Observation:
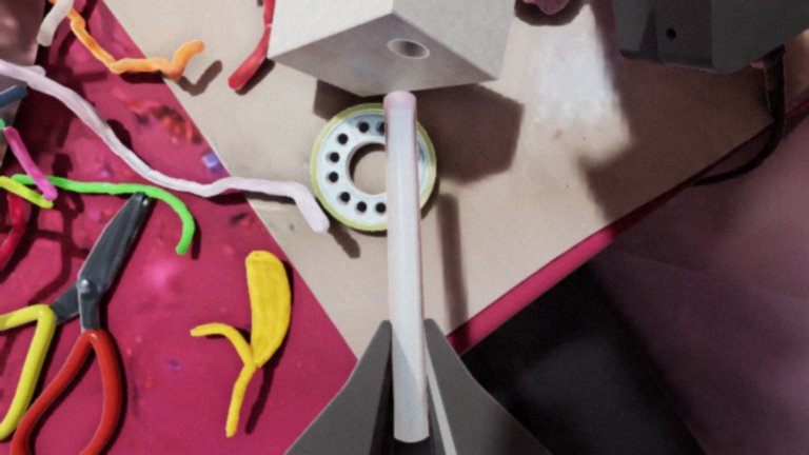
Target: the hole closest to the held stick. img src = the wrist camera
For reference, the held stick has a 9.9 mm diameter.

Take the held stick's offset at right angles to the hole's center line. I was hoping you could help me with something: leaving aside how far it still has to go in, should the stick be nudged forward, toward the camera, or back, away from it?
forward
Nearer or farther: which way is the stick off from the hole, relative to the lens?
Farther
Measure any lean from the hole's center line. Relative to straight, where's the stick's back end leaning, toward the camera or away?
It's leaning toward the camera.
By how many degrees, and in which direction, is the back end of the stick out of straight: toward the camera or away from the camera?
15°, toward the camera
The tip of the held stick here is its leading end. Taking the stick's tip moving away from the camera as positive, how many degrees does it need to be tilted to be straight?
-15°
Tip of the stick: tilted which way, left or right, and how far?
12° to the left
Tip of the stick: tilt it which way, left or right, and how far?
12° to the right
